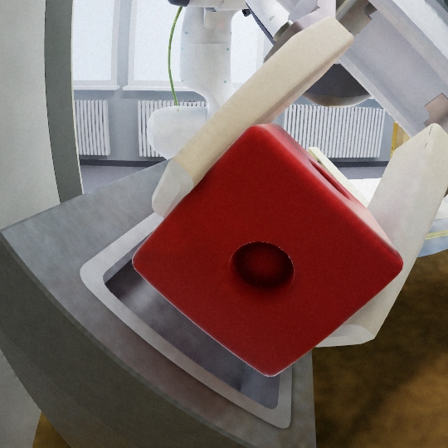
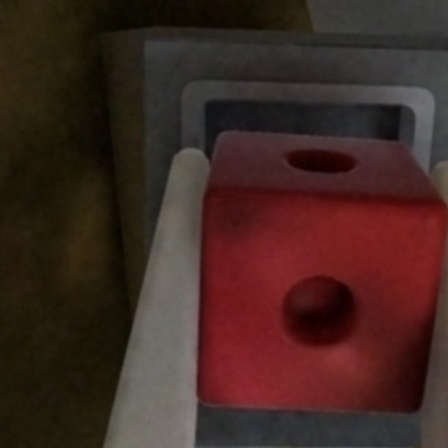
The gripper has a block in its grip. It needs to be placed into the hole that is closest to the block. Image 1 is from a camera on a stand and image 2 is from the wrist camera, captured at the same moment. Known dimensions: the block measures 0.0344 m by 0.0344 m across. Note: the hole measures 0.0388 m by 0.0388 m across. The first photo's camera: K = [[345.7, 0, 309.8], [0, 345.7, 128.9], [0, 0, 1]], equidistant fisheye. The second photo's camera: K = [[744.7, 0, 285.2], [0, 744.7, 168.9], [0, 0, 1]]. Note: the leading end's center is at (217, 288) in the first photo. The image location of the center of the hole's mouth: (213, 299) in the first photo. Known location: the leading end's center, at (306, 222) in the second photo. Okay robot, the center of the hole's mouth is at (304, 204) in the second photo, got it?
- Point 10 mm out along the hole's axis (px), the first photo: (243, 272)
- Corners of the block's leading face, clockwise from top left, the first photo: (123, 265), (185, 215), (280, 299), (269, 384)
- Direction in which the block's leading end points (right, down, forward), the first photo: [-0.69, 0.72, 0.01]
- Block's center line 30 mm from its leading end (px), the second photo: (317, 298)
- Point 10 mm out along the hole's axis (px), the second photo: (307, 223)
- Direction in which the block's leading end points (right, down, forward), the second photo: [-0.03, -0.30, 0.95]
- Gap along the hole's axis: 1.0 mm
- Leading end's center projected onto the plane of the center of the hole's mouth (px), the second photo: (305, 220)
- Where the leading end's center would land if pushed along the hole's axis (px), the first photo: (215, 291)

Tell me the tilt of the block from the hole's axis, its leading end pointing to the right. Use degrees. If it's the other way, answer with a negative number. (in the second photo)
0.6

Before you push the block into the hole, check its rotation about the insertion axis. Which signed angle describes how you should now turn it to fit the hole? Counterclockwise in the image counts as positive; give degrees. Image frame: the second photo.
+1.7°

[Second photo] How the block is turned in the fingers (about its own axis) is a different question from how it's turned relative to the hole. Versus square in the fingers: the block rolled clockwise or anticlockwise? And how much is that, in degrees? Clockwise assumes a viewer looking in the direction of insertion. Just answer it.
Clockwise, 0.8 degrees

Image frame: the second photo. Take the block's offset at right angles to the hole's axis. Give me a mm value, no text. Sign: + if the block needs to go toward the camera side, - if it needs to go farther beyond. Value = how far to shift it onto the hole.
3.2

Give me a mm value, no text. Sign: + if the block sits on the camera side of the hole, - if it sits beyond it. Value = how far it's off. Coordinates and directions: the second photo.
-3.2
